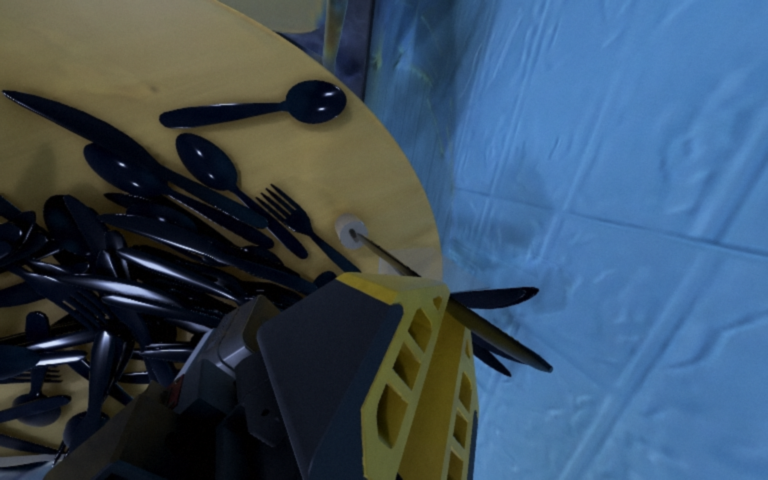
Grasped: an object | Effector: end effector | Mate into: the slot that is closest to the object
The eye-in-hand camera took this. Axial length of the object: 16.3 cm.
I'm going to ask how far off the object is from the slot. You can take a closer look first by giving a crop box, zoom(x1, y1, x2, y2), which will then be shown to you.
zoom(320, 180, 420, 280)
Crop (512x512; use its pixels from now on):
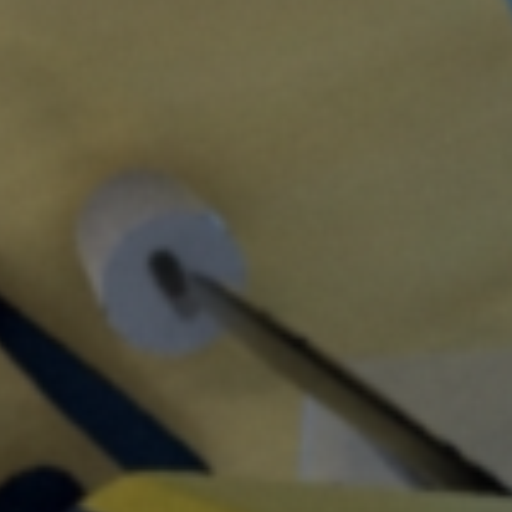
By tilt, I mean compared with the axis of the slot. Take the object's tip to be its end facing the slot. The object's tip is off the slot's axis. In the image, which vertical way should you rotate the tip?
Up
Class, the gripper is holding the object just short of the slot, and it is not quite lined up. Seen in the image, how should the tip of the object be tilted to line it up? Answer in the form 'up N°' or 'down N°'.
up 4.0°
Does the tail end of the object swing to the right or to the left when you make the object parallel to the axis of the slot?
left
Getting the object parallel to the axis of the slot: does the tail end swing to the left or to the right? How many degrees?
5.7 degrees left
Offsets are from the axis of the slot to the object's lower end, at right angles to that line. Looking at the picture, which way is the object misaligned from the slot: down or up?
Up
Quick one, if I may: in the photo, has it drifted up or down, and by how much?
Up, 3.0 mm
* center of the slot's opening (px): (175, 285)
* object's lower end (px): (198, 290)
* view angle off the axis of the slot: 21.3 degrees
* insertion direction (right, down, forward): [-0.31, -0.32, 0.89]
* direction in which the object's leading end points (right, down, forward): [-0.41, -0.24, 0.88]
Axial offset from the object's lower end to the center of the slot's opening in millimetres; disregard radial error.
Unclear at this size: probably 10 to 32 mm. A closer look would settle it.
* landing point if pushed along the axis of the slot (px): (183, 268)
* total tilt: 7.0 degrees
